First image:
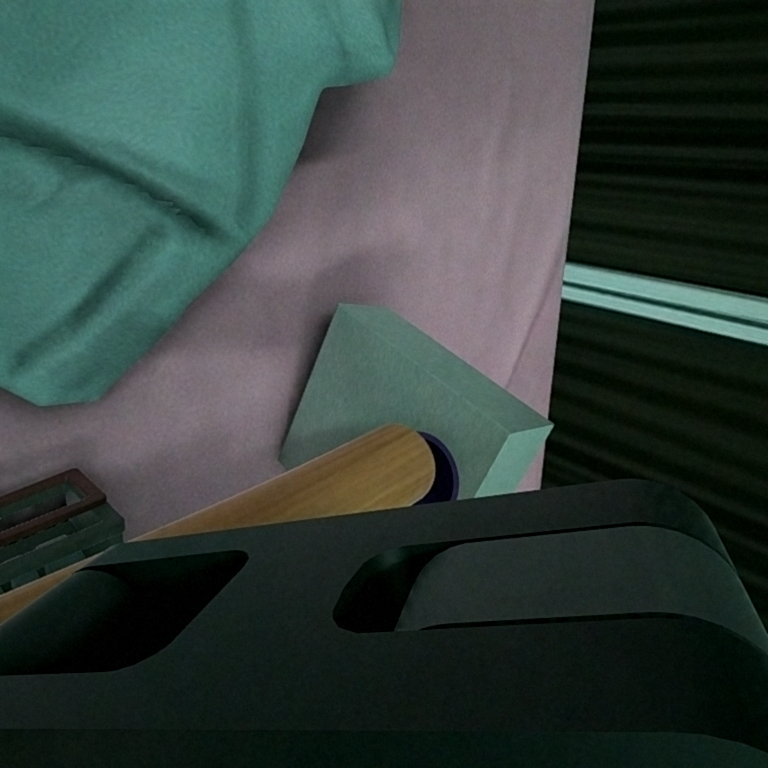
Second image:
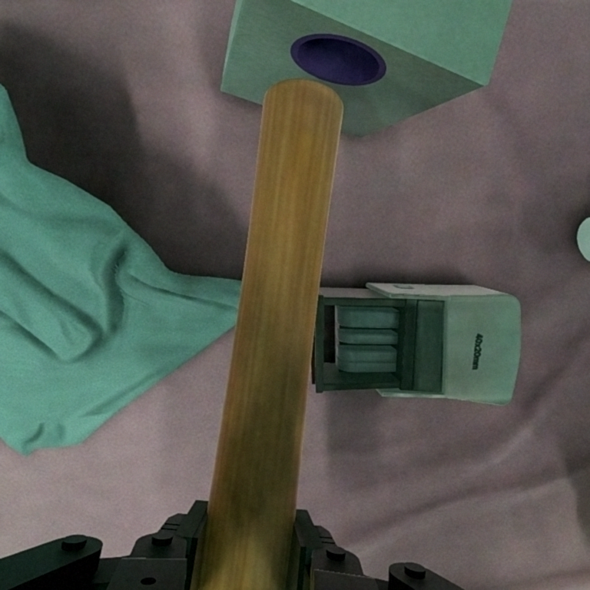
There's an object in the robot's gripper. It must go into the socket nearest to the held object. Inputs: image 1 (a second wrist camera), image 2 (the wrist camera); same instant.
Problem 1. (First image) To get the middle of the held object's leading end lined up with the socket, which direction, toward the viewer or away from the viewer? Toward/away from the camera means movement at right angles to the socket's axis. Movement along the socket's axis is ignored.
Away
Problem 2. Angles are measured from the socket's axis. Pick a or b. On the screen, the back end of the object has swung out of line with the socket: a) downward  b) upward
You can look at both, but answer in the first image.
a
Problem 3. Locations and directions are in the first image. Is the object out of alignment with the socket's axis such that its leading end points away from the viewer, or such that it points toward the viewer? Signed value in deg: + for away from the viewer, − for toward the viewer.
7
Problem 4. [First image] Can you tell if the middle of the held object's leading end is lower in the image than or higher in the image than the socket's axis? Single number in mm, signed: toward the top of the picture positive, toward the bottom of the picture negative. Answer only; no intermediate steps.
6.7
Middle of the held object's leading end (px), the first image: (400, 461)
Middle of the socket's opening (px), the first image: (420, 477)
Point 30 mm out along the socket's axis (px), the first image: (362, 492)
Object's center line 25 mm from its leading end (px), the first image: (359, 486)
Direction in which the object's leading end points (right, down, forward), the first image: [0.52, -0.18, 0.84]
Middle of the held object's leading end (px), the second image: (304, 101)
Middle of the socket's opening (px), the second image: (337, 62)
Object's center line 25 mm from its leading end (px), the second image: (294, 173)
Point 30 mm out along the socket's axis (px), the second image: (317, 154)
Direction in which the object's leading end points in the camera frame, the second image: [0.13, -0.99, 0.02]
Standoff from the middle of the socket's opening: 14.2 mm
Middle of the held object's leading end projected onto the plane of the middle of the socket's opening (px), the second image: (313, 55)
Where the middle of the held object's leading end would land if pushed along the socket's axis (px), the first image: (426, 456)
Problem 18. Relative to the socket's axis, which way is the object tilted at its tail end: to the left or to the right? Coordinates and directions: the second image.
Right
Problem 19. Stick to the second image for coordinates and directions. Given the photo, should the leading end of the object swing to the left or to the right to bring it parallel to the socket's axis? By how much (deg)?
5° right
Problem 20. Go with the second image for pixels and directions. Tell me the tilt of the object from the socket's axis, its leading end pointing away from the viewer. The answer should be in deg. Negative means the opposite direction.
11
